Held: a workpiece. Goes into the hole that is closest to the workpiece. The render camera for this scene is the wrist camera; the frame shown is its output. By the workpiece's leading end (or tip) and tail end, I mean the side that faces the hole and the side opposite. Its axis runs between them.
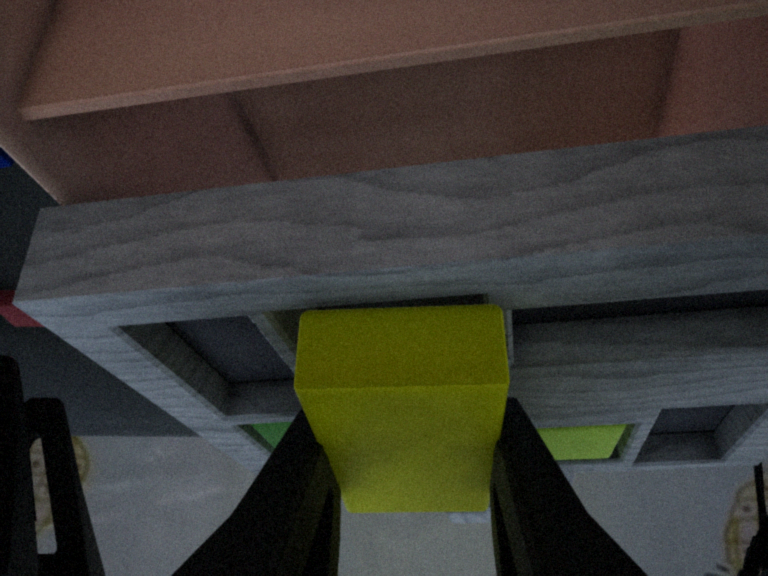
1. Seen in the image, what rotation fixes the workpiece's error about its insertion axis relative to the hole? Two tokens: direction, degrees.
anticlockwise 6
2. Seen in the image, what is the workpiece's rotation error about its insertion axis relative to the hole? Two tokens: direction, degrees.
clockwise 6
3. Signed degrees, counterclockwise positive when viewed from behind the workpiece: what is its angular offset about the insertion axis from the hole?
-6
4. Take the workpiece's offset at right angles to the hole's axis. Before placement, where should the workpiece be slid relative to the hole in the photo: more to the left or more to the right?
It should be slid more to the left.
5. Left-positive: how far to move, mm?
0.7 mm
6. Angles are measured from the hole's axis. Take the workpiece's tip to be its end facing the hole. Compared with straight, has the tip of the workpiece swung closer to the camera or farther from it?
farther
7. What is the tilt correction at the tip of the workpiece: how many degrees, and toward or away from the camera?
5° toward the camera
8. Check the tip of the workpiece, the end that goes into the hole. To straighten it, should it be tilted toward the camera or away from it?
Toward the camera
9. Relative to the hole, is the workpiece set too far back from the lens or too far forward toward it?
Too far forward toward the lens, 3.0 mm.
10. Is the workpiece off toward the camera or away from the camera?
toward the camera
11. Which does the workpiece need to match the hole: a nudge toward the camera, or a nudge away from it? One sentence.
It needs a nudge away from the camera.
